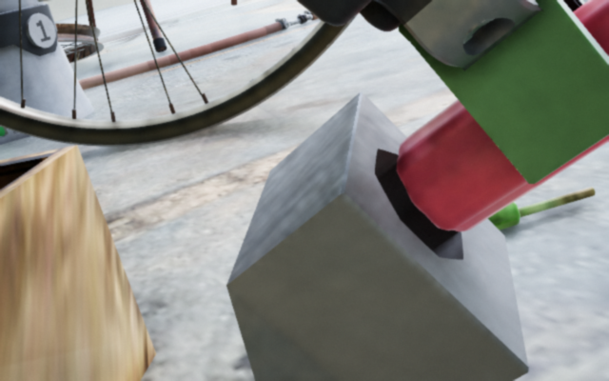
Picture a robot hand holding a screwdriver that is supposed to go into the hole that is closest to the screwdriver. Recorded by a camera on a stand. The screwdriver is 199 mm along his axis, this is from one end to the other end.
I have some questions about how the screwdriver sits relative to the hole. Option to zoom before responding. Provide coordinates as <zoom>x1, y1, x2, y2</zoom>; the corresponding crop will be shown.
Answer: <zoom>320, 90, 530, 300</zoom>
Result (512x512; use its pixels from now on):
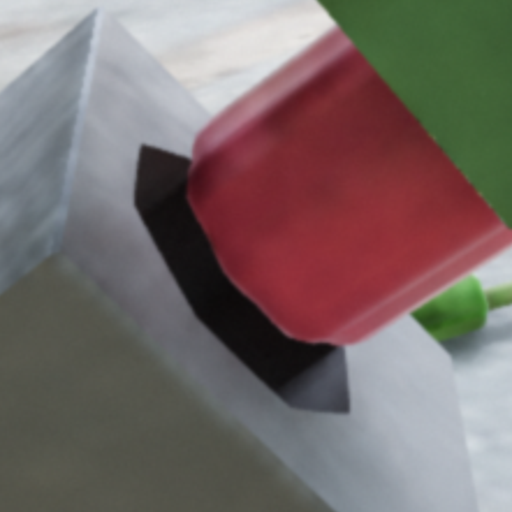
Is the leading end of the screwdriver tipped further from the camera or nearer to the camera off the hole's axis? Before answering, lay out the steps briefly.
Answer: Leading end at [258, 249]
10 mm back along its center line: [346, 188]
If it were straight, that would be at [345, 184]
The difference has a component of 1.7 px nearer to the camera
At about 3.05 px/mm, that's 1.7 / 3.05 = 0.6 mm
Its rear end leans asin(0.6 / 10) = 3° that way, so its leading end points further from the camera
Answer: further
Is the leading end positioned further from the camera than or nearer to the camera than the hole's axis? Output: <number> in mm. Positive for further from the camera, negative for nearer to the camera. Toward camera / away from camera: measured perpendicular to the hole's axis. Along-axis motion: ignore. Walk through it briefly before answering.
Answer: Leading end at [258, 249], hole at [244, 277]
Gap along the axis ≈ 1.9 mm
Pushed straight in, it lands at [241, 261]
Its miss has a component of 7.3 px further from the camera
Scale that way ≈ 3.7 px/mm
Offset = 7.3 / 3.7 = 2.0 mm
Answer: +2.0
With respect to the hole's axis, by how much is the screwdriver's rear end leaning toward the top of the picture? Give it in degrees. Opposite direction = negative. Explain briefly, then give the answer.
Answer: Leading end at [258, 249]
10 mm back along its center line: [346, 188]
If it were straight, that would be at [345, 184]
The difference has a component of 3.9 px toward the bottom of the picture
At about 11.5 px/mm, that's 3.9 / 11.5 = 0.3 mm
Its rear end leans asin(0.3 / 10) = 2° that way, so its leading end points toward the top of the picture
Answer: -2
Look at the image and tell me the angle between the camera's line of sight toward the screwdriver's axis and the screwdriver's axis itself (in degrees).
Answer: 68 degrees
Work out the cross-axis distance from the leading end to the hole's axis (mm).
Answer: 2.4 mm
